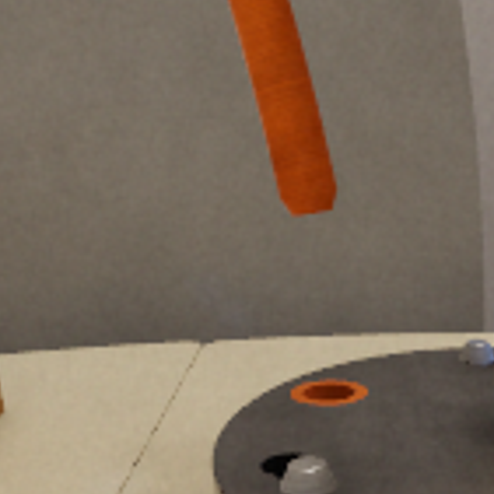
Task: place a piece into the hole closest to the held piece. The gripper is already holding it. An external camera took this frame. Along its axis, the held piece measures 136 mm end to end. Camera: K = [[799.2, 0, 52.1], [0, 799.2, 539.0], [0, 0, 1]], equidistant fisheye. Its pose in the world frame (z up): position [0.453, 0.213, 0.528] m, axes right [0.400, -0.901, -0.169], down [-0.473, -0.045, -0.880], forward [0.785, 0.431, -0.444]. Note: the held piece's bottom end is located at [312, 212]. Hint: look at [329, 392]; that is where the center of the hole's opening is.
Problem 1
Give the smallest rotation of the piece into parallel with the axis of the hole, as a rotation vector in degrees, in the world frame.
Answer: [6, -1, 0]
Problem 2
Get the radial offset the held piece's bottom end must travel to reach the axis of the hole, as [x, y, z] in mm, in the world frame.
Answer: [9.5, 0.4, 0.0]
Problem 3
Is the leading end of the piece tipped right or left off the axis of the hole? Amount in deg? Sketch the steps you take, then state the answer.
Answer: Leading end at [312, 212]
30 mm back along its center line: [278, 69]
If it were straight, that would be at [294, 67]
The difference has a component of 16.4 px left
At about 5.01 px/mm, that's 16.4 / 5.01 = 3.3 mm
Its top leans asin(3.3 / 30) = 6° that way, so its leading end points right
Final answer: 6 deg right
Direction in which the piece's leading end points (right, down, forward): [0.26, 0.89, 0.38]
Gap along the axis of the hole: 41.8 mm
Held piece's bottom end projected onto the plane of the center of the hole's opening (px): [326, 405]
